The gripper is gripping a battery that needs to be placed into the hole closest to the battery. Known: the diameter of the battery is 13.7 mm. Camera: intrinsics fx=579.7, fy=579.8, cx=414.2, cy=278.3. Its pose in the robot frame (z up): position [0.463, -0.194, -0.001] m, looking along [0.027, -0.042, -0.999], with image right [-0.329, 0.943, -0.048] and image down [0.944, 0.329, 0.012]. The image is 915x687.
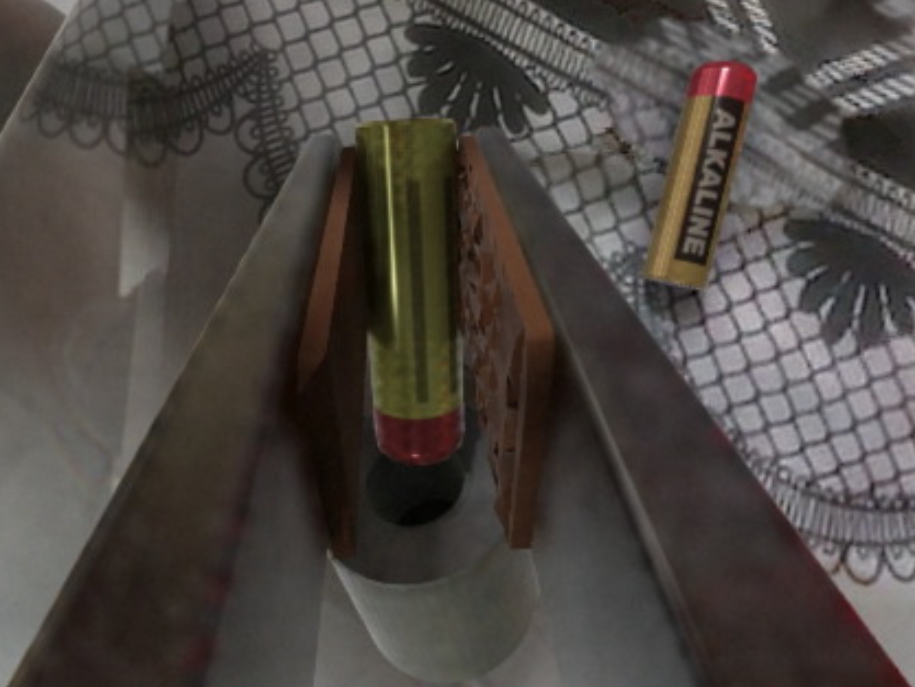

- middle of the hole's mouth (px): (414, 479)
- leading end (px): (420, 451)
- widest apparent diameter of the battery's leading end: 76 px
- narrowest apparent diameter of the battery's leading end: 41 px
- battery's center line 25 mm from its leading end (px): (413, 298)
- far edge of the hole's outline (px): (403, 441)
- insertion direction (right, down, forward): [0.19, 0.80, 0.57]
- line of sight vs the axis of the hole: 37°
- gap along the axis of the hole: 6.7 mm
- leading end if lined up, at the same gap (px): (406, 453)
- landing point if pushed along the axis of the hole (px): (428, 477)

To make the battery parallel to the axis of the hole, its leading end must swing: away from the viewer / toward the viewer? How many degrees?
19° away

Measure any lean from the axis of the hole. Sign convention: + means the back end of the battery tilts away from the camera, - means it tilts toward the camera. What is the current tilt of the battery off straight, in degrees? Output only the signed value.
+19

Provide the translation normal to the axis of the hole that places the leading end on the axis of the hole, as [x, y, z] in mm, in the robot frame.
[1.1, -2.0, -0.1]

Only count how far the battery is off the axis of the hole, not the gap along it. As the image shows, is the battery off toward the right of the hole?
Yes

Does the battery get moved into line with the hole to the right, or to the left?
left

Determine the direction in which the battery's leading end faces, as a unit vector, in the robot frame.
[0.91, 0.35, -0.24]

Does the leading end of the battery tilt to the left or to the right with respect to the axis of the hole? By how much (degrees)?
13° left

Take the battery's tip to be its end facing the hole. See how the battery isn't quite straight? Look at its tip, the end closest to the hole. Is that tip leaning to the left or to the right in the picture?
Left
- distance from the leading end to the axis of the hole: 2.2 mm
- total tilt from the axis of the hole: 23°
